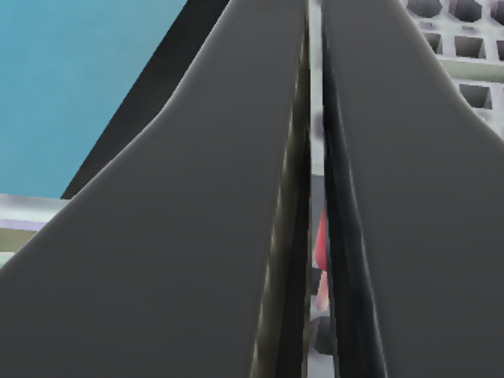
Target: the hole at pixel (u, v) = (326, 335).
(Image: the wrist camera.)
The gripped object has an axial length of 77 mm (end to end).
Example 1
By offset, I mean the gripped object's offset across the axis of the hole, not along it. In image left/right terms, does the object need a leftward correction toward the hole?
No

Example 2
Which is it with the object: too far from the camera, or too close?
Too far from the camera, 2.2 mm.

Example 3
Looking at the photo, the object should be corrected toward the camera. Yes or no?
Yes

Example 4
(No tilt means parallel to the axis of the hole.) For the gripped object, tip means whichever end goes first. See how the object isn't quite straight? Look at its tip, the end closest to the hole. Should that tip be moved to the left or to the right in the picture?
Left

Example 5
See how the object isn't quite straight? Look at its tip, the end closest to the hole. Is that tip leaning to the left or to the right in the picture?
Right

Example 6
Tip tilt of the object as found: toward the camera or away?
As found, the tip is tilted 5.7° away from the camera.

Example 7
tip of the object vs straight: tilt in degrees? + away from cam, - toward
+5.7°

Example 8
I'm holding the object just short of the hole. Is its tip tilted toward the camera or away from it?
Away from the camera.
